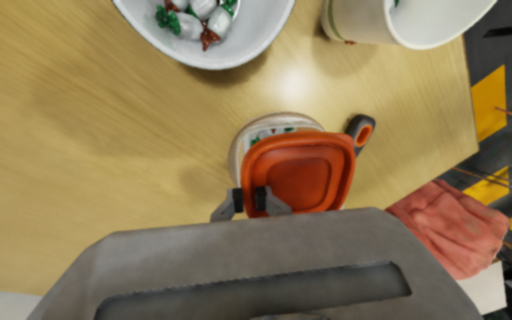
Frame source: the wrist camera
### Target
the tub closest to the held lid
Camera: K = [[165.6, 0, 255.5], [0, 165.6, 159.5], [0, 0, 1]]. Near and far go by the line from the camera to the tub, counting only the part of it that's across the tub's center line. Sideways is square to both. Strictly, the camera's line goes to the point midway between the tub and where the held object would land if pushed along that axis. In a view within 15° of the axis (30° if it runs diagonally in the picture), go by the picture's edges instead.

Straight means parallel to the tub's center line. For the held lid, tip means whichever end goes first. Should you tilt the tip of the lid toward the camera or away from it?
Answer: toward
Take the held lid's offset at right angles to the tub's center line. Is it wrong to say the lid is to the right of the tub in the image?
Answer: No
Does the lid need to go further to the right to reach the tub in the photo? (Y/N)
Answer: N
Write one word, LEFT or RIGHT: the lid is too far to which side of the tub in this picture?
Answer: RIGHT
